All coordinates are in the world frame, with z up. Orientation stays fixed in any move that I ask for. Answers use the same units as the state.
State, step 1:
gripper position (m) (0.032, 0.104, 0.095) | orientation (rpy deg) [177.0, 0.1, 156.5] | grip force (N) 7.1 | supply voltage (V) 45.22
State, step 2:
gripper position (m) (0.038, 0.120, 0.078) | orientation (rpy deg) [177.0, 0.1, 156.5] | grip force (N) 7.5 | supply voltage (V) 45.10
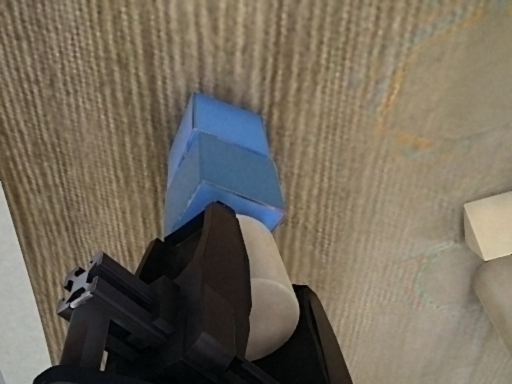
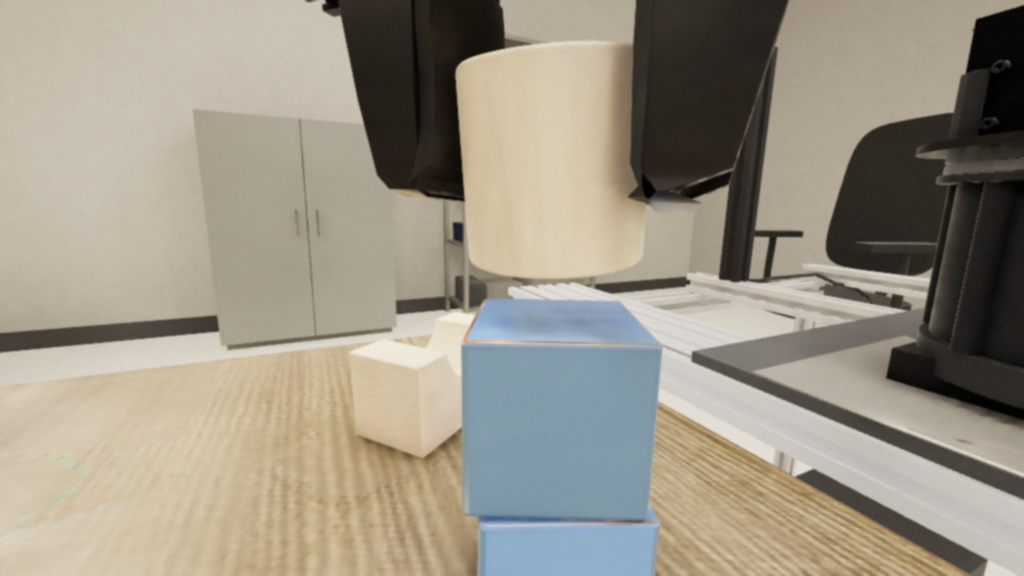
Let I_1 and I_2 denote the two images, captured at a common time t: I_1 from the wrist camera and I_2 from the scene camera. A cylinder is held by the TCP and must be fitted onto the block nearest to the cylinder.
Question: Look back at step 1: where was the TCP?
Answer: (0.032, 0.104, 0.095)

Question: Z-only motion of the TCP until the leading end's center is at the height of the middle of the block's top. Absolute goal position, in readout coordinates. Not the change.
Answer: (0.038, 0.120, 0.067)
